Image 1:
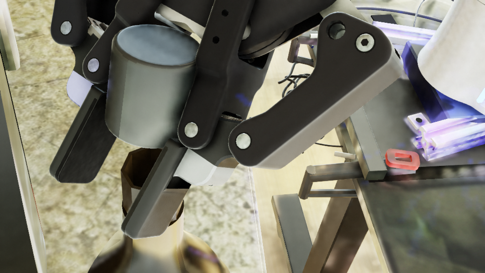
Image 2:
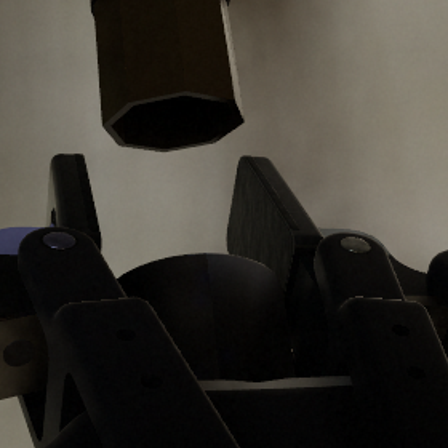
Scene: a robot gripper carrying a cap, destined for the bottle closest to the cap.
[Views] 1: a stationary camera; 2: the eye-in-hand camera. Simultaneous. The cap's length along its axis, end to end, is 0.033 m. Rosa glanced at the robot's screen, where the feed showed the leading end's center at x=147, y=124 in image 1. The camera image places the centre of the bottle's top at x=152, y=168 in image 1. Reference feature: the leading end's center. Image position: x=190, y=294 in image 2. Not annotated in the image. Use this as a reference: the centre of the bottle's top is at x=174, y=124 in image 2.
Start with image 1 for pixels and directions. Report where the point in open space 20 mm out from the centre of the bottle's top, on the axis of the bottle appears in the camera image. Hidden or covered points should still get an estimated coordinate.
x=152, y=135
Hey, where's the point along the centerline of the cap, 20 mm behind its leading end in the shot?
x=154, y=77
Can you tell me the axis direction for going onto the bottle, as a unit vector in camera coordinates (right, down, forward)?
[-0.11, 0.66, 0.74]
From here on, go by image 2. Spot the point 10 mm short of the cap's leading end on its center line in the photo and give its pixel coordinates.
x=195, y=348
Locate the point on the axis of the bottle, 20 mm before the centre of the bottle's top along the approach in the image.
x=185, y=232
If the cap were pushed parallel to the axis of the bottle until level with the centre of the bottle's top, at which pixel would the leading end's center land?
x=176, y=132
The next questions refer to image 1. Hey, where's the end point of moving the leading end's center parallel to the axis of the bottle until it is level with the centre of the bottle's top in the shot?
x=148, y=174
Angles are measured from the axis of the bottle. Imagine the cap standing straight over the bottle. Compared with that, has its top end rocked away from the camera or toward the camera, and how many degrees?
Away from the camera, 12 degrees.
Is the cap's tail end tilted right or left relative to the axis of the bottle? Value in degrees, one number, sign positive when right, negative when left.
8
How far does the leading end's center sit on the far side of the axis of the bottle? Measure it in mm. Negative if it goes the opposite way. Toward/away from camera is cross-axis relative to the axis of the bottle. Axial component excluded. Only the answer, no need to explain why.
-3.2
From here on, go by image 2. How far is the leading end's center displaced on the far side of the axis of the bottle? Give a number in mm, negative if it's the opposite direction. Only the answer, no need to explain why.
3.7
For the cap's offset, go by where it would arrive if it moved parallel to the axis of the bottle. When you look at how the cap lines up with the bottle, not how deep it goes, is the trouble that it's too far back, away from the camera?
Yes
